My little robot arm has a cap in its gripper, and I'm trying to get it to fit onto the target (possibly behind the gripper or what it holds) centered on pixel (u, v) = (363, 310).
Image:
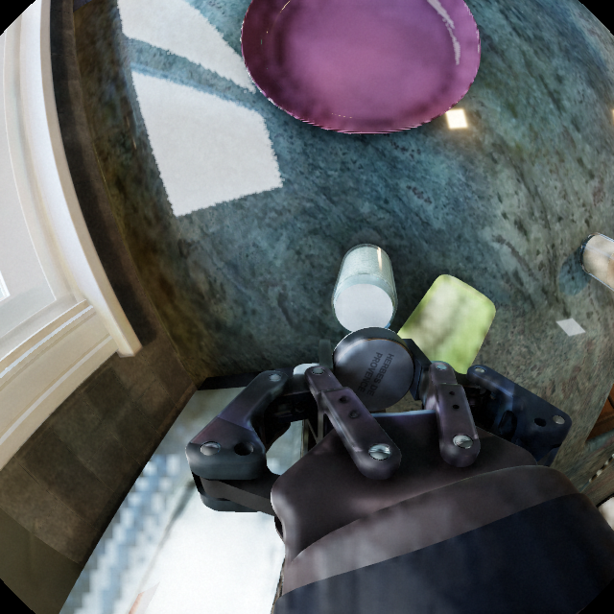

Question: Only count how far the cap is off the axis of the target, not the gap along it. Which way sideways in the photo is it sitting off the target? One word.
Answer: right

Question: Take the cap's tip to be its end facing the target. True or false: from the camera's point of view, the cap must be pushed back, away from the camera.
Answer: False

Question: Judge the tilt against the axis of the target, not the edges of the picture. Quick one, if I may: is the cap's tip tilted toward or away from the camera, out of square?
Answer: Away

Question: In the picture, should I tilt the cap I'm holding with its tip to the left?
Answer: No

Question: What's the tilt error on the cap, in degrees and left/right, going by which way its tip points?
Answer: 10° left
